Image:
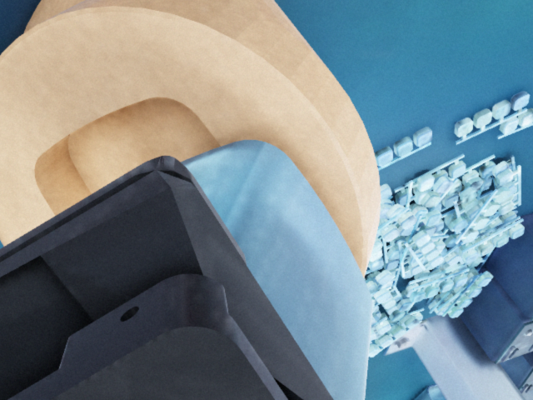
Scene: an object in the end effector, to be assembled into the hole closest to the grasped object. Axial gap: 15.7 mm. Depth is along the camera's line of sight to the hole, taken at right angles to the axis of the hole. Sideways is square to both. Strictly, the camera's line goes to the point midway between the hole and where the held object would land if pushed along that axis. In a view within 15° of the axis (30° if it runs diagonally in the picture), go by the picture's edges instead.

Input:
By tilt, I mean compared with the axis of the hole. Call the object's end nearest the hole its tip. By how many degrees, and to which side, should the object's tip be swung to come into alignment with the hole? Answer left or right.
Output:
3 degrees, right
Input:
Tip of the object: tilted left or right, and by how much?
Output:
Left by 3°
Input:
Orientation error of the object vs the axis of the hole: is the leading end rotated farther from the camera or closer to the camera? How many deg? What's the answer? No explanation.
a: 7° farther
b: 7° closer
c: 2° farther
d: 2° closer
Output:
a
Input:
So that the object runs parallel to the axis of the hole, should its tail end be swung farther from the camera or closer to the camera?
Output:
Farther
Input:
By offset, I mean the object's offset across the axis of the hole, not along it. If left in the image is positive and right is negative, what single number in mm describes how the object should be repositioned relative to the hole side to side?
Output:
+29.1 mm
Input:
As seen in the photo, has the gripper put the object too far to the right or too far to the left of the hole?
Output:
It has put it too far to the right.
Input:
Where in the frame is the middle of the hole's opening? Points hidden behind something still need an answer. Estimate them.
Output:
[154, 218]
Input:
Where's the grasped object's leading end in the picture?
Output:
[230, 267]
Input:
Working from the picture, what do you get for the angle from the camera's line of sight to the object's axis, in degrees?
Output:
37
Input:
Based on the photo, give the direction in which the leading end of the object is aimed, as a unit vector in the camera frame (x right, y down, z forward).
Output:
[0.20, -0.42, 0.89]
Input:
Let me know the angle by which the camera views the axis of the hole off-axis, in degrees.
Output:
43
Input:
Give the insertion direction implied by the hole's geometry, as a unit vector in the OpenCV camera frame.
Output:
[0.31, -0.47, 0.83]
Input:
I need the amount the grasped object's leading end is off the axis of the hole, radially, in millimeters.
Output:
33.2
